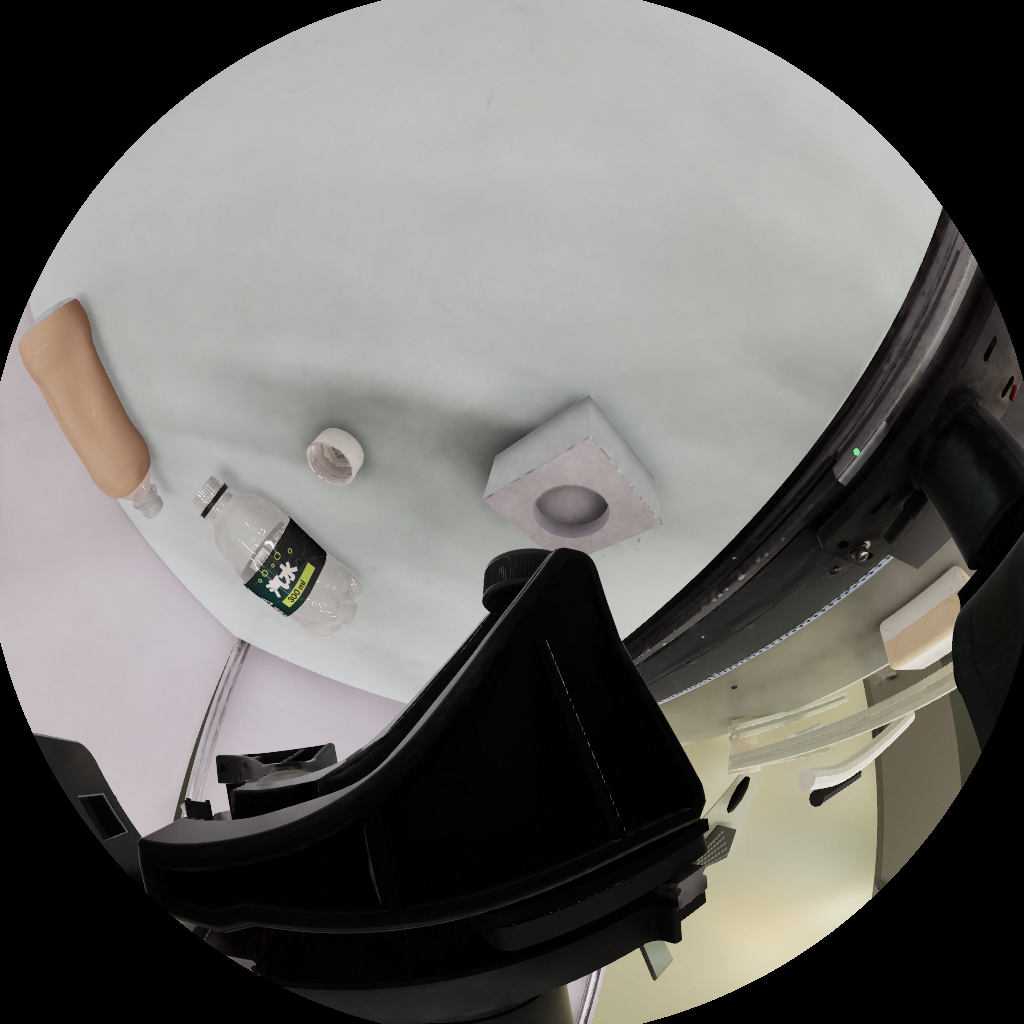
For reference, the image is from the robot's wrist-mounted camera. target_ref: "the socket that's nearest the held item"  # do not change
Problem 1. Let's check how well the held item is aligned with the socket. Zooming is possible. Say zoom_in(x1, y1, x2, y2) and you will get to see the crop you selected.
zoom_in(450, 350, 730, 630)
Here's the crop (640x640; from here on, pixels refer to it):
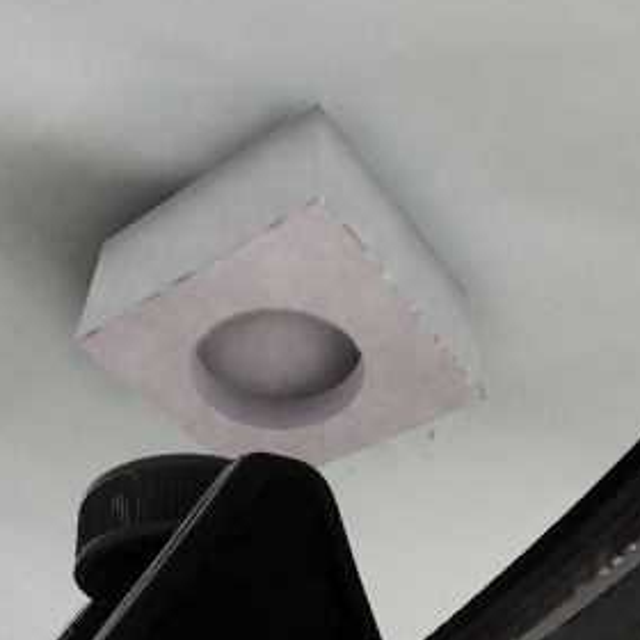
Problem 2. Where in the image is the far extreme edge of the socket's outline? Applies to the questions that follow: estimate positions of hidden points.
(268, 429)
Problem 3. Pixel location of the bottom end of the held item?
(182, 500)
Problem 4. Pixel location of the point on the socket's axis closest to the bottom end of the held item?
(264, 549)
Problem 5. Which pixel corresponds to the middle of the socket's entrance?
(276, 373)
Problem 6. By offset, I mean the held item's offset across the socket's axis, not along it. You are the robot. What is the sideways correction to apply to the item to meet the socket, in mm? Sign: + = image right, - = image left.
+13 mm
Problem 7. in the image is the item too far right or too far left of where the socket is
too far left
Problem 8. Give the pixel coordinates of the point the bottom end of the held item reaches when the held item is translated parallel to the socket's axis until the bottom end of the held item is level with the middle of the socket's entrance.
(208, 322)
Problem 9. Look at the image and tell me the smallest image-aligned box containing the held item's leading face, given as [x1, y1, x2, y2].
[81, 447, 282, 543]
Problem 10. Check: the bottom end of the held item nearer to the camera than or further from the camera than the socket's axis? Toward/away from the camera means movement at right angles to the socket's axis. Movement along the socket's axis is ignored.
nearer
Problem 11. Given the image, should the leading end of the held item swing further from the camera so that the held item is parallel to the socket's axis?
yes
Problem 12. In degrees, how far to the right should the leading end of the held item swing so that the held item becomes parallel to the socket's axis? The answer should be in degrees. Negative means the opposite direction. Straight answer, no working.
8
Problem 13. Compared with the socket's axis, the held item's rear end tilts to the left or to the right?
right
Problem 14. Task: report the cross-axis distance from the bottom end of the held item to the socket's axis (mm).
17 mm
